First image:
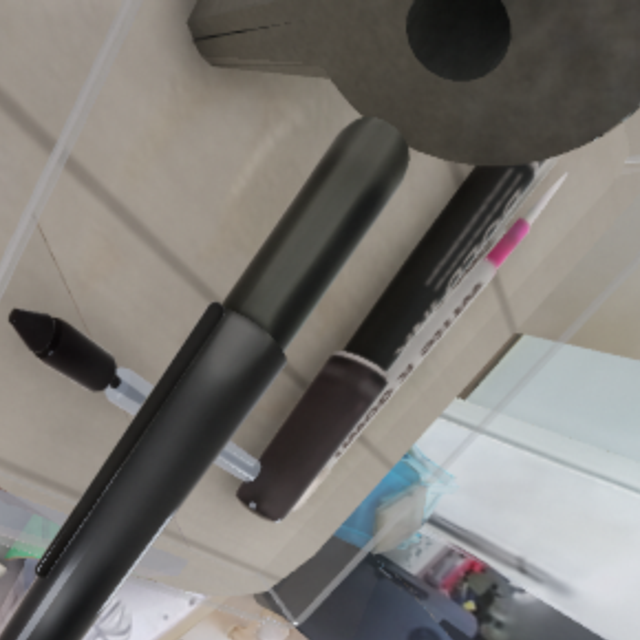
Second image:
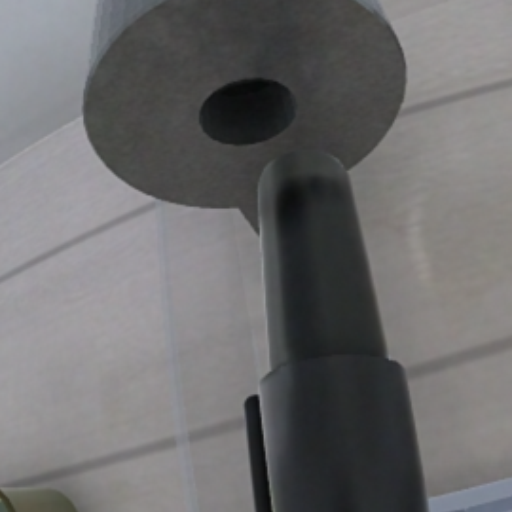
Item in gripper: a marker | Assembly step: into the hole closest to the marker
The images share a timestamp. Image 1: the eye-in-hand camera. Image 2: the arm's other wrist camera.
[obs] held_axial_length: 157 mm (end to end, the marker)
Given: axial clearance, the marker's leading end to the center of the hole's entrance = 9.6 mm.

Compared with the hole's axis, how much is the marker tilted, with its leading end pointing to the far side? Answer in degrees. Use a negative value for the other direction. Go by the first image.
5
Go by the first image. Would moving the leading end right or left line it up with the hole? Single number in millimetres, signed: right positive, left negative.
0.1
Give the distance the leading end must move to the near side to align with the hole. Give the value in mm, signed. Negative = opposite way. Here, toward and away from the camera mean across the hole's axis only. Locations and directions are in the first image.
7.2
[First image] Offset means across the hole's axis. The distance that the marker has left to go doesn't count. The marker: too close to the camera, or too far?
Too far
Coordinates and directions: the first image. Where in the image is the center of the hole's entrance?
(455, 33)
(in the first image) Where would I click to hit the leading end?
(379, 143)
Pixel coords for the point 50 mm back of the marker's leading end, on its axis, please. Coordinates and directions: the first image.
(183, 428)
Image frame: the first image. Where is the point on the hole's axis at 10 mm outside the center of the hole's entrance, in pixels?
(397, 118)
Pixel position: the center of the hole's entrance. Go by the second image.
(248, 113)
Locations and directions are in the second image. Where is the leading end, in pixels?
(301, 170)
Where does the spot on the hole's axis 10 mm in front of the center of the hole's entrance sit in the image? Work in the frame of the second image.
(256, 163)
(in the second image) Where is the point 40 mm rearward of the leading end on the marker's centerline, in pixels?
(341, 448)
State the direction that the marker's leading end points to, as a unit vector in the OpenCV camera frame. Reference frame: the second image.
[-0.14, -0.92, 0.36]
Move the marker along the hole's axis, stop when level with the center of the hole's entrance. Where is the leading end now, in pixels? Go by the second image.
(290, 124)
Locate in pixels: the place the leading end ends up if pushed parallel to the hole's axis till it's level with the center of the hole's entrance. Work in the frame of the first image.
(429, 71)
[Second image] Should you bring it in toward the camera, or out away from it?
In toward the camera
